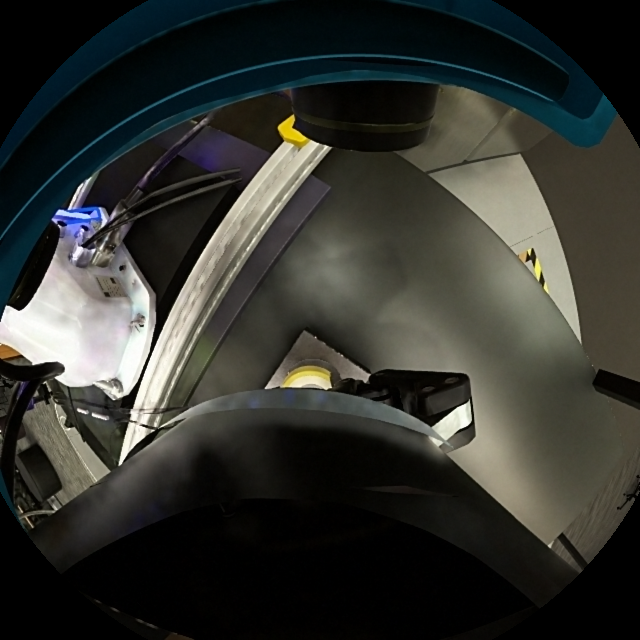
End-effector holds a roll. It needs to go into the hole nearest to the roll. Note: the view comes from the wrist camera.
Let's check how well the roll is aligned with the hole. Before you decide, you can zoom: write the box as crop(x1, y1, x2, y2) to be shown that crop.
crop(250, 340, 360, 450)
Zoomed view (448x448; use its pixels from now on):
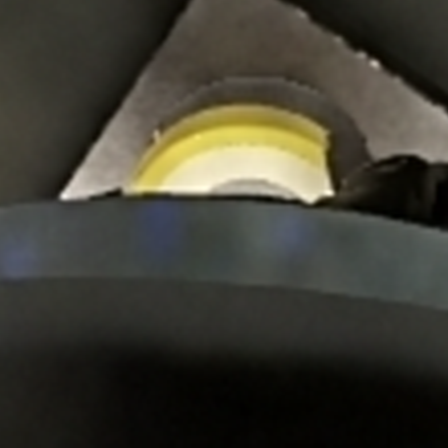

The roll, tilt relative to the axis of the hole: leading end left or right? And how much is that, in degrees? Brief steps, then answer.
Leading end at (250, 207)
10 mm back along its center line: (249, 227)
If it were straight, that would be at (244, 228)
The difference has a component of 4.4 px right
At about 5.82 px/mm, that's 4.4 / 5.82 = 0.8 mm
Its back end leans asin(0.8 / 10) = 5° that way, so its leading end points left
Final answer: 5° left

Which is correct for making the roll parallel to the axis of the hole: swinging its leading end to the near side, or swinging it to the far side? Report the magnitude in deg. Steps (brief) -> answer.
Leading end at (250, 207)
10 mm back along its center line: (249, 227)
If it were straight, that would be at (244, 228)
The difference has a component of 1.8 px to the near side
At about 5.27 px/mm, that's 1.8 / 5.27 = 0.3 mm
Its back end leans asin(0.3 / 10) = 2° that way, so its leading end points to the far side
Final answer: 2° to the near side
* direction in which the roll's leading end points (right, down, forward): [-0.01, -0.07, 1.00]
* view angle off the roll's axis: 20°
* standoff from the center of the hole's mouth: 14.9 mm
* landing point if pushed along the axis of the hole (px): (258, 180)
